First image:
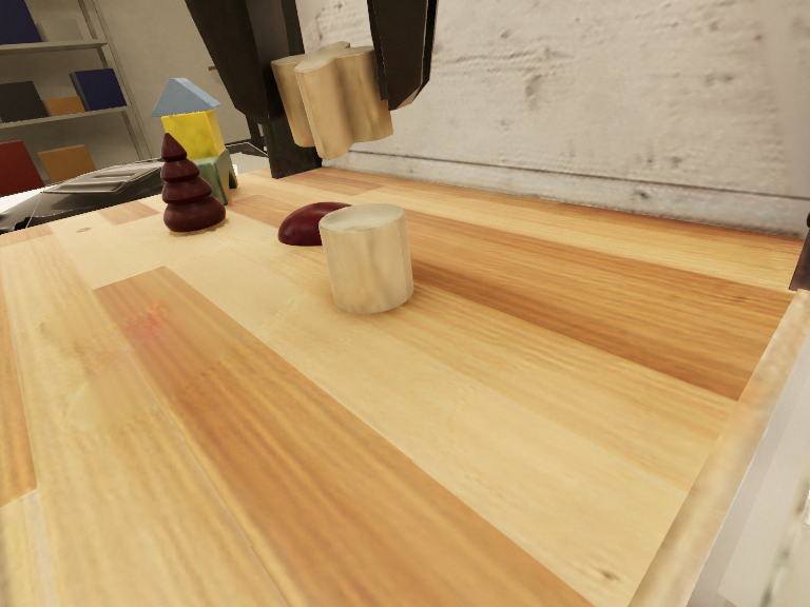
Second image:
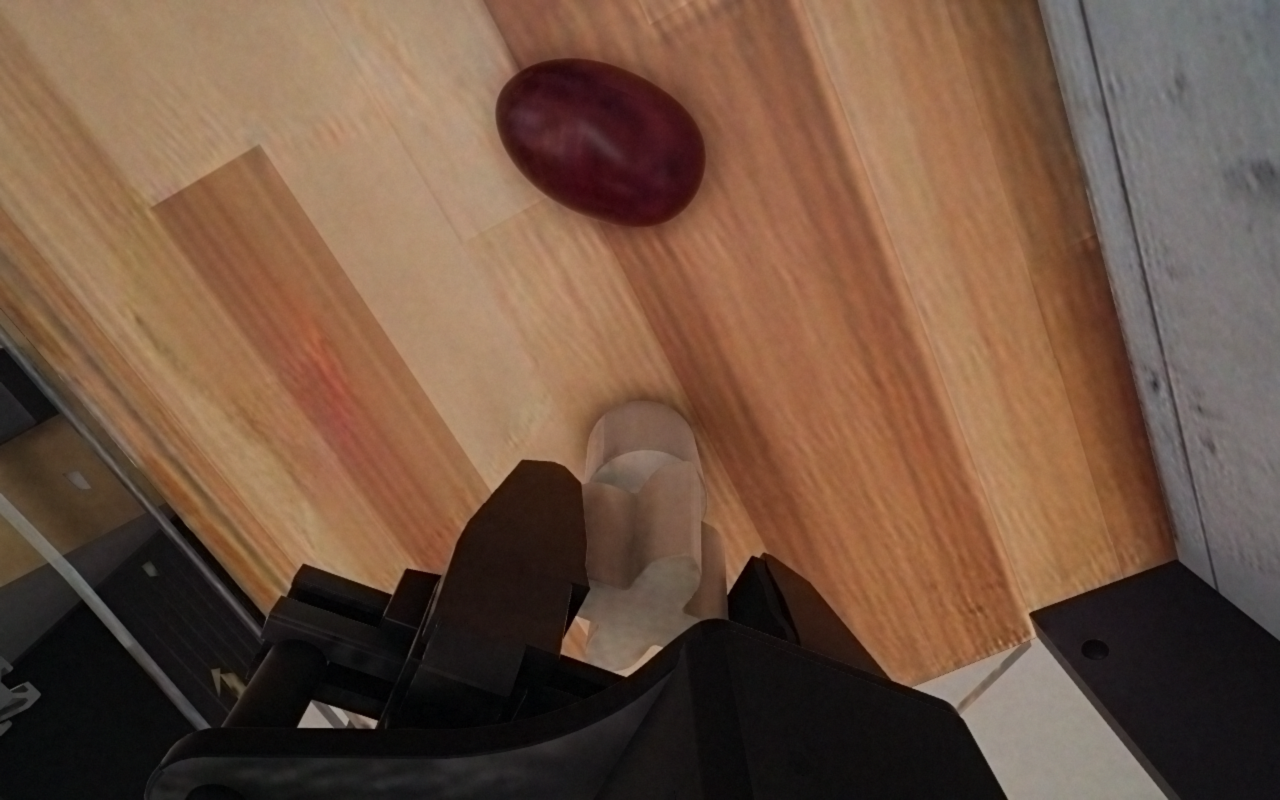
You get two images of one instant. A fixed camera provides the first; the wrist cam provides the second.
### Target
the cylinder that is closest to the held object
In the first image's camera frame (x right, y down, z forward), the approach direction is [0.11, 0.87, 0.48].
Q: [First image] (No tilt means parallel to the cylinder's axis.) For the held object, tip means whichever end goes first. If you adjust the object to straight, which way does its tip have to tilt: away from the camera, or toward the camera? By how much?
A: Toward the camera, 11 degrees

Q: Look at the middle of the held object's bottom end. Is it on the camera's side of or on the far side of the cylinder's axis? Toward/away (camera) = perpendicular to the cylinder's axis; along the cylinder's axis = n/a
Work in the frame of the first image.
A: far side

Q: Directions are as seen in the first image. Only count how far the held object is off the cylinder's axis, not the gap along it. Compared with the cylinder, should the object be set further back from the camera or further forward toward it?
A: Further forward

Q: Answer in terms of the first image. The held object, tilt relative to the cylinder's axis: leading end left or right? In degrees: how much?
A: right, 4°

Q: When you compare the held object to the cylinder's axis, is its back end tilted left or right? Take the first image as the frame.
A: left

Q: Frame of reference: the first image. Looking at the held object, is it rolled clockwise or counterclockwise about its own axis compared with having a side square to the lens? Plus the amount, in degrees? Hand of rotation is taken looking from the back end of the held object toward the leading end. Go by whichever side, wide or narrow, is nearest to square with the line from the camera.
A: counterclockwise, 25°

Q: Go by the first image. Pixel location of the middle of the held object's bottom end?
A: [343, 138]

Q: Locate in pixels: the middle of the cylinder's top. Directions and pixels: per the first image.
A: [361, 215]

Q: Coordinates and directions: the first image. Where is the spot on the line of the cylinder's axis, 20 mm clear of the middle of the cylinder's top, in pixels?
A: [351, 152]

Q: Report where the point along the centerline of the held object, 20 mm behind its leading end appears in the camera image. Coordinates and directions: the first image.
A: [327, 71]

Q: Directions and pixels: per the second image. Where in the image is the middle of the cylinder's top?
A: [645, 505]

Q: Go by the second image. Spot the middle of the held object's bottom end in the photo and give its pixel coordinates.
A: [648, 519]

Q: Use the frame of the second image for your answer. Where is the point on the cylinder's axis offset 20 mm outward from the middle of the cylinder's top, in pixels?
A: [649, 554]

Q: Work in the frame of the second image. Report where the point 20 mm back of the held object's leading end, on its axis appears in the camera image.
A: [642, 598]

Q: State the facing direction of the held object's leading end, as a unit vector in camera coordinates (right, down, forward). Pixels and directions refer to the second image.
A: [0.06, -0.53, 0.84]

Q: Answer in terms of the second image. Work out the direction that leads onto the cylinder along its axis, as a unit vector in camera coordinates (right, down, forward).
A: [-0.03, -0.37, 0.93]

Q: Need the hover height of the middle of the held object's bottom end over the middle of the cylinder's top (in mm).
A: 23.1 mm

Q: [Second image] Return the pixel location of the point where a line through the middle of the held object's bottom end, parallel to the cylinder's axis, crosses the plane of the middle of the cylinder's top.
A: [643, 466]

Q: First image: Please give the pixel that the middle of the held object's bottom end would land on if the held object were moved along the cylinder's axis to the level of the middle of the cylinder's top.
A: [355, 208]

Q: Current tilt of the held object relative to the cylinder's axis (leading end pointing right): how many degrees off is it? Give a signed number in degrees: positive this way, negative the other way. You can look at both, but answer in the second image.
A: 6

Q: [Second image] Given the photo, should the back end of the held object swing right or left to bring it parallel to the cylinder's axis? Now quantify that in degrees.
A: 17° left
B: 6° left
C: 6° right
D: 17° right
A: C
